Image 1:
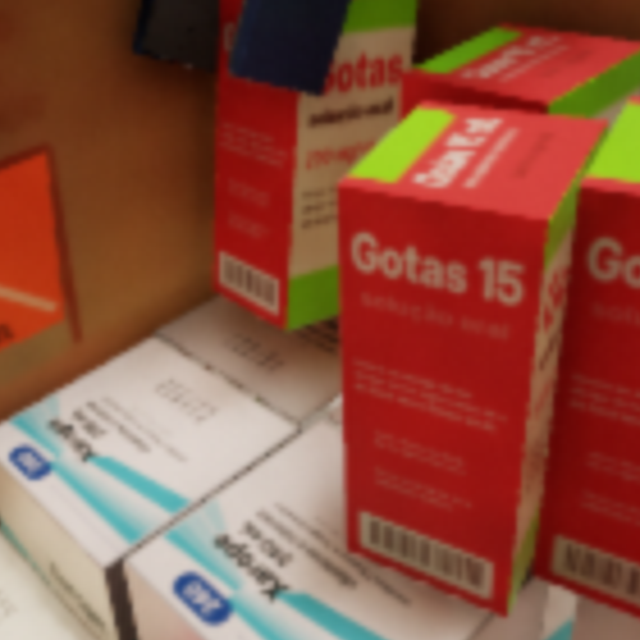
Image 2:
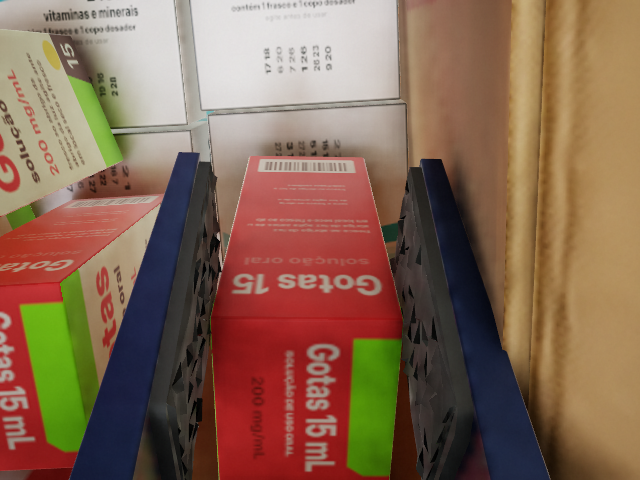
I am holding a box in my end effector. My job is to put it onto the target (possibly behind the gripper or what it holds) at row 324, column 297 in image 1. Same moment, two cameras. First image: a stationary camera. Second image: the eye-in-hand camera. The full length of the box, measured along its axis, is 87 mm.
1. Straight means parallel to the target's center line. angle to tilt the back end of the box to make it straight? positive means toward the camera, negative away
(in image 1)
+9°
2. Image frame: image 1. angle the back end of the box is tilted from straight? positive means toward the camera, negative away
-9°
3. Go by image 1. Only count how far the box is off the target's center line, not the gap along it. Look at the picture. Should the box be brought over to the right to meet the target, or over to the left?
left
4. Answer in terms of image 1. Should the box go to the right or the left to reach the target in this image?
The left
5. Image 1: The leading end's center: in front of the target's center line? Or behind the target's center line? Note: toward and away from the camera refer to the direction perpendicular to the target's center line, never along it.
In front
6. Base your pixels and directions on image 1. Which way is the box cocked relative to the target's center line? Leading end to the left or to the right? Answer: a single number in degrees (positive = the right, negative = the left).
-6
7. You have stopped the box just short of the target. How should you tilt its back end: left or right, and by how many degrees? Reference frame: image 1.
Left, 6°
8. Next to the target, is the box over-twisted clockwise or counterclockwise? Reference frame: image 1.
clockwise
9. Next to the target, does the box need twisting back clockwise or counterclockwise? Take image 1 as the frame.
counterclockwise
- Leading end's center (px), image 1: [298, 294]
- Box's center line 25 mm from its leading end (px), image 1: [303, 214]
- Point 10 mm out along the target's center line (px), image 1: [296, 297]
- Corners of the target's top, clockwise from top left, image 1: [152, 331], [296, 249], [451, 317], [299, 425]
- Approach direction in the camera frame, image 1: [0.14, 0.87, 0.47]
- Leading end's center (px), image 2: [305, 218]
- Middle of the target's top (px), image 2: [312, 211]
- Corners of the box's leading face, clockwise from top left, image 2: [249, 154], [364, 156], [357, 276], [252, 275]
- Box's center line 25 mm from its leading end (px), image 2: [305, 256]
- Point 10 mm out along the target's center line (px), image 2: [311, 218]
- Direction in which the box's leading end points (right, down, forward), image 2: [-0.02, -0.43, 0.90]
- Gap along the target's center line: 11.9 mm
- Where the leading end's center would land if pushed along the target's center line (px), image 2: [307, 210]
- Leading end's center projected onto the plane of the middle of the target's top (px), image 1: [300, 327]
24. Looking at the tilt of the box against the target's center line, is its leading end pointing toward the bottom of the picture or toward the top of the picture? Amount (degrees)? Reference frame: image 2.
Up, 11 deg
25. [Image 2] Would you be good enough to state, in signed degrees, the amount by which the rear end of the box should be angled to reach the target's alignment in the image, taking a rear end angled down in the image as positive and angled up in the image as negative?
-11°
